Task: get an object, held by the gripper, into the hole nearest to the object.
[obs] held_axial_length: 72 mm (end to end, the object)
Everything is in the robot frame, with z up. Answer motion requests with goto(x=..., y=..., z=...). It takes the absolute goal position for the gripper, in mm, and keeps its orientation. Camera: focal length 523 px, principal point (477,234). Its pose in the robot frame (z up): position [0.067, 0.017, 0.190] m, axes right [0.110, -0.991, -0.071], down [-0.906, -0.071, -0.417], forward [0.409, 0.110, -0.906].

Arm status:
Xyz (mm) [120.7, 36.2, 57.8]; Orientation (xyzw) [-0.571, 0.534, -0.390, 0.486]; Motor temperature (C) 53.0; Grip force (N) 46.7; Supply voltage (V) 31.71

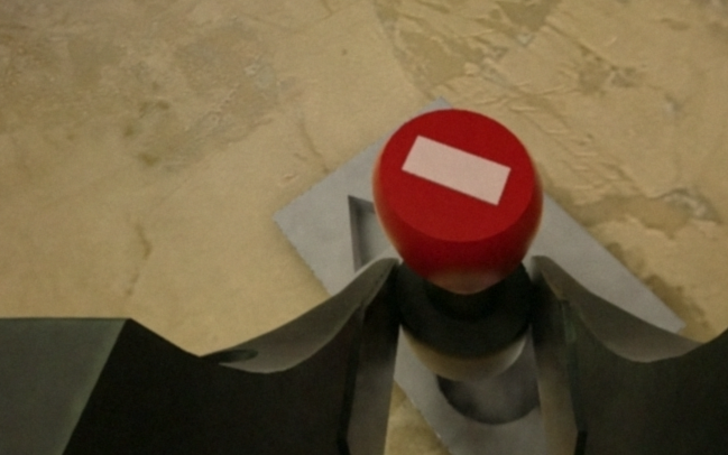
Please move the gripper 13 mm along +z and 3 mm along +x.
goto(x=123.7, y=36.2, z=70.8)
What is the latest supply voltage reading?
31.71 V
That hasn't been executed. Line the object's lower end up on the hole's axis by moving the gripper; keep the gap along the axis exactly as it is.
goto(x=113.0, y=28.7, z=57.8)
